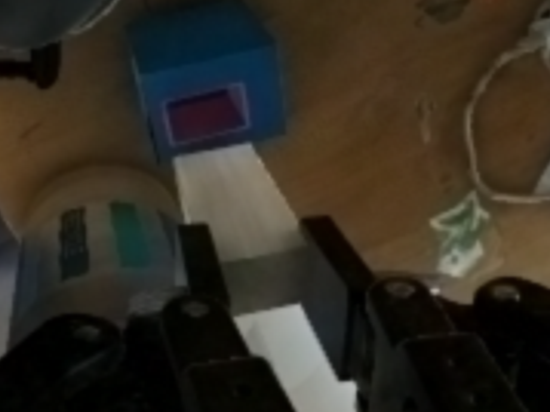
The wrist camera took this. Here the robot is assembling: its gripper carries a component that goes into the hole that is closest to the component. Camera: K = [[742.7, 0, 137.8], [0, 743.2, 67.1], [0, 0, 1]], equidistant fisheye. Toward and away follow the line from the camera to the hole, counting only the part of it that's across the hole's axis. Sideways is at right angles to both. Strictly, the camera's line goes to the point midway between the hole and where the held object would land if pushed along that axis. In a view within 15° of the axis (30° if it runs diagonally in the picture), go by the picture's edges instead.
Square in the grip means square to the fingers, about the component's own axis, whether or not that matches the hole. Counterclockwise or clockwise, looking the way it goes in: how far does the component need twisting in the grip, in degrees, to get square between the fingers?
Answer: clockwise, 8.3 degrees
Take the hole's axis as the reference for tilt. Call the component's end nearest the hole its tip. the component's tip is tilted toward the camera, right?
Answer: no
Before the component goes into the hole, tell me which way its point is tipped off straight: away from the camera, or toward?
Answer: Away
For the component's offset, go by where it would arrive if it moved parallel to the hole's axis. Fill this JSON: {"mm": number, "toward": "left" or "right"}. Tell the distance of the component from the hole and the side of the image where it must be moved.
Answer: {"mm": 5.0, "toward": "right"}
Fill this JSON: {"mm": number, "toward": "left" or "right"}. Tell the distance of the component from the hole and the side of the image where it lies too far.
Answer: {"mm": 5.0, "toward": "left"}
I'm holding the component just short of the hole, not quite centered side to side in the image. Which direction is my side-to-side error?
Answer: Leftward.
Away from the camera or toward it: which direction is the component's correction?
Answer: Toward the camera.
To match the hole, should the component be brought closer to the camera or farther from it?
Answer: Closer
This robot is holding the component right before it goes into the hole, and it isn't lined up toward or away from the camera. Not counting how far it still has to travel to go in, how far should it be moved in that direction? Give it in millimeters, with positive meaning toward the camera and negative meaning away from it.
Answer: +4.7 mm
